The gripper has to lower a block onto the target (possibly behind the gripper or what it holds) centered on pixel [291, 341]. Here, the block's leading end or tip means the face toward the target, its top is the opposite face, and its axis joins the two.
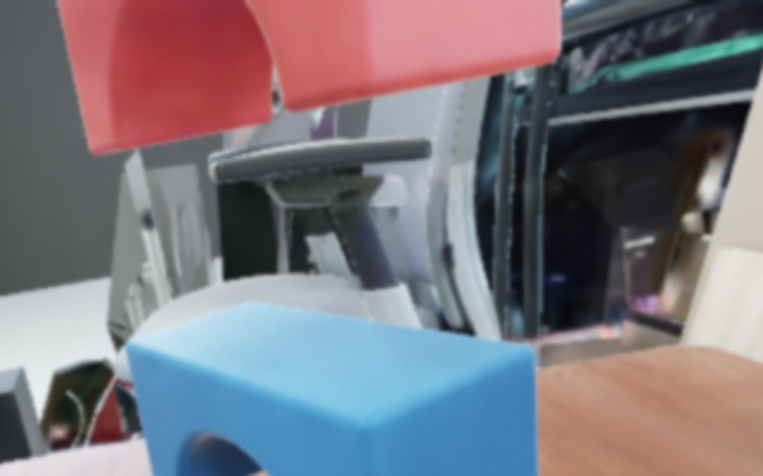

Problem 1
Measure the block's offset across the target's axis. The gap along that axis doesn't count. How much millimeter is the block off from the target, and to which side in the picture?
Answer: 2.3 mm to the right
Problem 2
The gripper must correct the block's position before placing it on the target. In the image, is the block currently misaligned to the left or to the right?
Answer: To the right
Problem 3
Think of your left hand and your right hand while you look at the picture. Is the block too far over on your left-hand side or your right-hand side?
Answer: It's too far over on the right-hand side.
